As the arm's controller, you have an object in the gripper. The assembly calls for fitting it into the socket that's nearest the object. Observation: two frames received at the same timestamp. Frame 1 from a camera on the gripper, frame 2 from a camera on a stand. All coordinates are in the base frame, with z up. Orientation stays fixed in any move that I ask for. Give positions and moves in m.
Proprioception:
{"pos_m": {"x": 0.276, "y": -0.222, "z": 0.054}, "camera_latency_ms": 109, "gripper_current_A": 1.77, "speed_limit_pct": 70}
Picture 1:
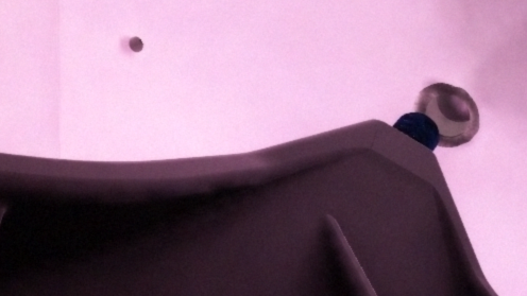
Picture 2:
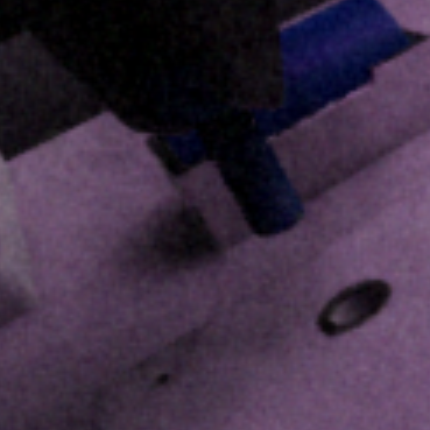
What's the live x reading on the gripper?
0.276
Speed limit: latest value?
70%
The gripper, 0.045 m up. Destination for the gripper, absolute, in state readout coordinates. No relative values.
{"x": 0.276, "y": -0.222, "z": 0.099}
